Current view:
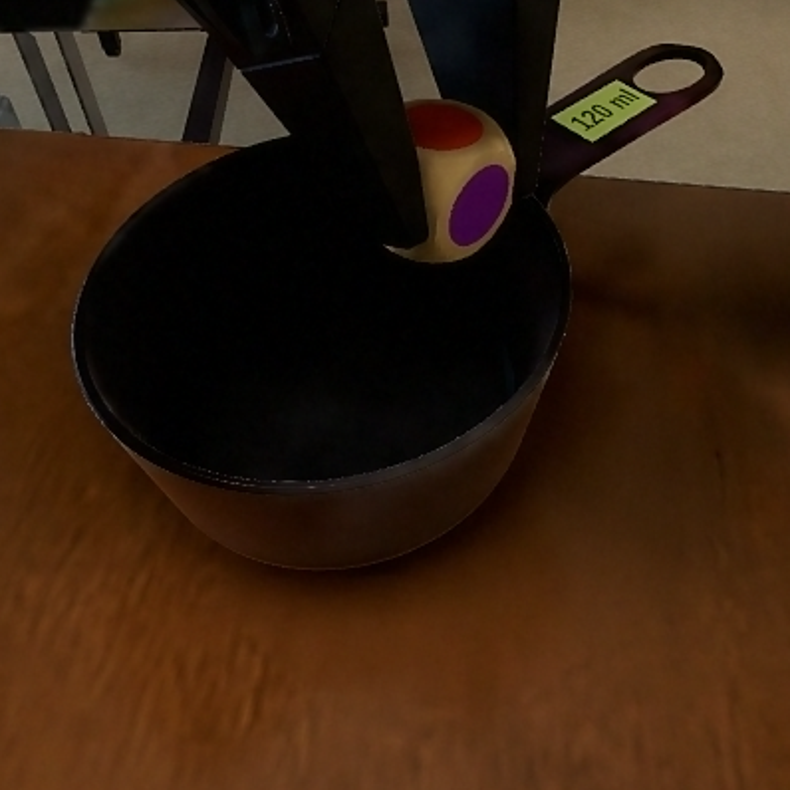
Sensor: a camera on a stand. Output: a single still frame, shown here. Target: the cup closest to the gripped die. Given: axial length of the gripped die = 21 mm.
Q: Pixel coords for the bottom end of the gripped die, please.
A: [431, 228]
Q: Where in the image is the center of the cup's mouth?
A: [333, 269]
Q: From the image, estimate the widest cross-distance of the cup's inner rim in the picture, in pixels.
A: 482 px
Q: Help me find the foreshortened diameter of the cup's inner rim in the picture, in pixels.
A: 341 px
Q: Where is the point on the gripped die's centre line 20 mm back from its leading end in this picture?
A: [437, 132]
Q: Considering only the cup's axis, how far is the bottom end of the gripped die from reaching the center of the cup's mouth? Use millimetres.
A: 1.7 mm
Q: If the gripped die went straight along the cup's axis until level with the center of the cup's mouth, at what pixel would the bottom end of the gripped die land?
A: [431, 234]
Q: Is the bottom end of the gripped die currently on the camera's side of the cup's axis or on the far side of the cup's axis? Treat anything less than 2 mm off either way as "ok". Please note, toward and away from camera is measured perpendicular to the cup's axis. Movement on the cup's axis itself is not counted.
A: Far side
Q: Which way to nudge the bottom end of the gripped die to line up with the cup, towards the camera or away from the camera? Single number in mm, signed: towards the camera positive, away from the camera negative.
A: +7.1
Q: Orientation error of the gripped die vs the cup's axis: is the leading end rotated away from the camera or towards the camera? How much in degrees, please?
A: Towards, 6 degrees
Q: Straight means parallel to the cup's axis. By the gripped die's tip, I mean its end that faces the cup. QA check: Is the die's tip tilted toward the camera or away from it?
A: The tip is tilted 6° toward the camera.
